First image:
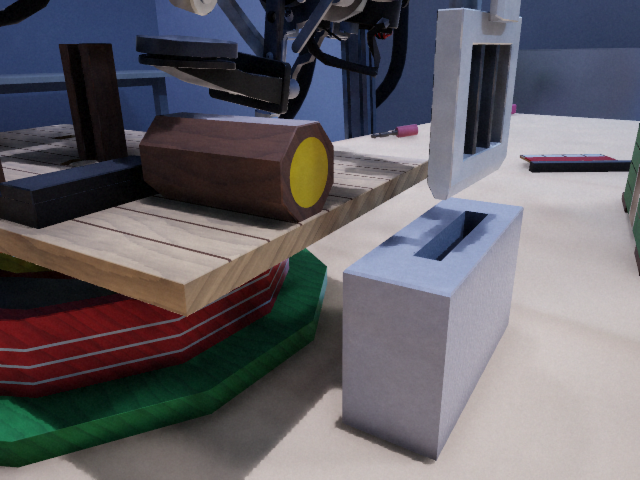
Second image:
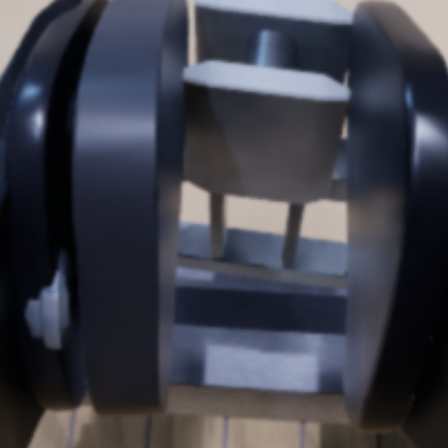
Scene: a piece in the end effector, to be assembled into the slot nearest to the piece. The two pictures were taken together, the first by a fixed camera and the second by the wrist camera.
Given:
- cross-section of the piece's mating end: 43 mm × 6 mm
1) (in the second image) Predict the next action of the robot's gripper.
Roll the piece 4 degrees counterclockwise, as seen from its tail end. Shift the piece 2.0 mm right and 2.2 mm towards the camera. Then slide it straight in.
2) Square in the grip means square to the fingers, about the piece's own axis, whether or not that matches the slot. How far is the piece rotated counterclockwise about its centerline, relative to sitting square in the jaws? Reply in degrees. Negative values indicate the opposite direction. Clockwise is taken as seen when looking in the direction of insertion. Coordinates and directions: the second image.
-5
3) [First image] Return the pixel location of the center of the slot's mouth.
[454, 232]
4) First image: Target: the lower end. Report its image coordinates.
[469, 182]
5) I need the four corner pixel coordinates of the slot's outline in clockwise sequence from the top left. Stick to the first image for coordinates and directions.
[412, 255], [465, 210], [488, 213], [440, 261]
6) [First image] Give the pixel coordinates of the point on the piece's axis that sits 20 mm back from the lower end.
[476, 107]
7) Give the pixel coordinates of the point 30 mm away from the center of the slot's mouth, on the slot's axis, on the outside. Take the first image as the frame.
[464, 123]
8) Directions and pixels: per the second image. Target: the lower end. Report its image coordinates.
[251, 268]
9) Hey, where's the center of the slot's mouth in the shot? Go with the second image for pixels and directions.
[259, 310]
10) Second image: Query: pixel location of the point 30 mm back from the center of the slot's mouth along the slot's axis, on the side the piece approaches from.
[266, 244]
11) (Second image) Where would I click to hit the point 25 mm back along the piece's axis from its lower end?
[257, 204]
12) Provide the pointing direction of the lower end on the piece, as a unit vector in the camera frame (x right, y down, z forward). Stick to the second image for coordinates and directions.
[-0.01, 0.52, 0.85]
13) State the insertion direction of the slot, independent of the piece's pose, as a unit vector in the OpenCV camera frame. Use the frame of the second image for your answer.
[0.00, 0.52, 0.85]
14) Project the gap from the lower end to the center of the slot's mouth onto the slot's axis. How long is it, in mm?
14.1 mm
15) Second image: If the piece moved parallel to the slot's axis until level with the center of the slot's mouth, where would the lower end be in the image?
[249, 297]
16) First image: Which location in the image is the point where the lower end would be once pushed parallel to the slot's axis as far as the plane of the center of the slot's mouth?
[465, 231]
